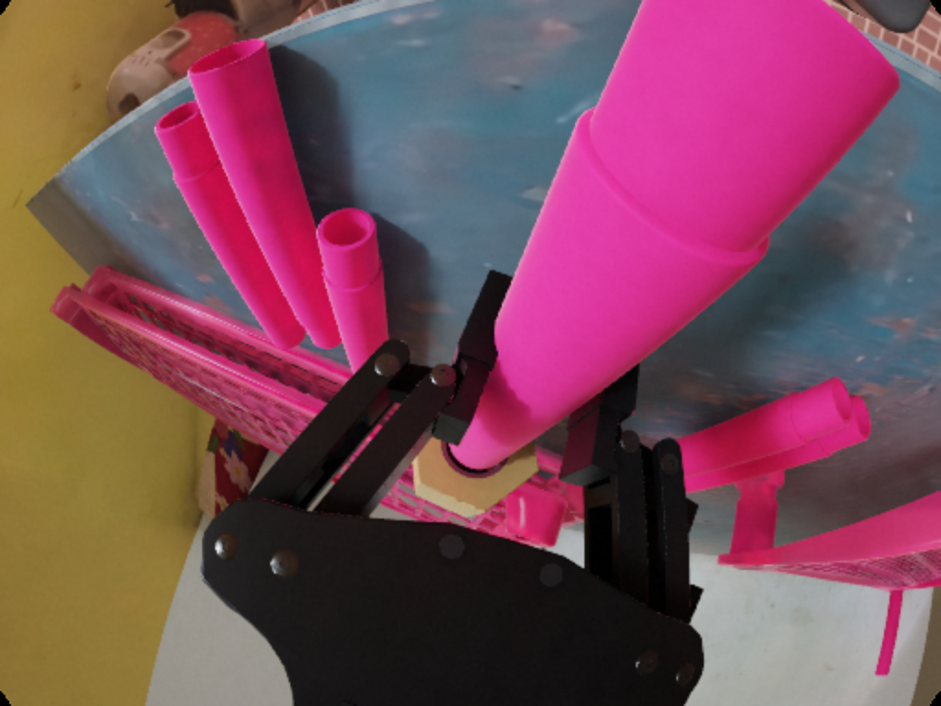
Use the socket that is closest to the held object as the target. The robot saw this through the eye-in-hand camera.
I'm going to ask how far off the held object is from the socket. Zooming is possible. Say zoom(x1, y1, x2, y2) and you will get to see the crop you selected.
zoom(400, 310, 590, 500)
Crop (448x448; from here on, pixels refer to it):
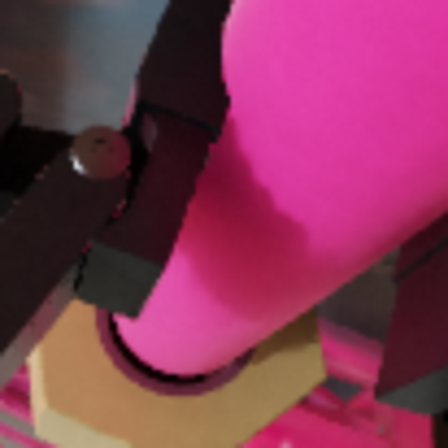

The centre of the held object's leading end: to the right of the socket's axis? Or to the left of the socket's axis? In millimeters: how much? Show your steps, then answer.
Leading end at (185, 304), socket at (180, 313)
Gap along the axis ≈ 4.5 mm
Pushed straight in, it lands at (181, 310)
Its miss has a component of 0.9 px to the right
Scale that way ≈ 5.38 px/mm
Offset = 0.9 / 5.38 = 0.2 mm
Final answer: right, 0.2 mm

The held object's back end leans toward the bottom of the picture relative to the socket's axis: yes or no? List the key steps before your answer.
Leading end at (185, 304)
50 mm back along its center line: (246, 229)
If it were straight, that would be at (253, 217)
The difference has a component of 12.8 px toward the bottom of the picture
At about 7.33 px/mm, that's 12.8 / 7.33 = 1.7 mm
Its back end leans asin(1.7 / 50) = 2° that way, so its leading end points toward the top of the picture
Final answer: yes
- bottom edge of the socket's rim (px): (180, 385)
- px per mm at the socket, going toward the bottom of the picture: 5.3
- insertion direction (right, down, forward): [-0.16, 0.43, 0.89]
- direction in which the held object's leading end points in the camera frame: [-0.14, 0.40, 0.91]
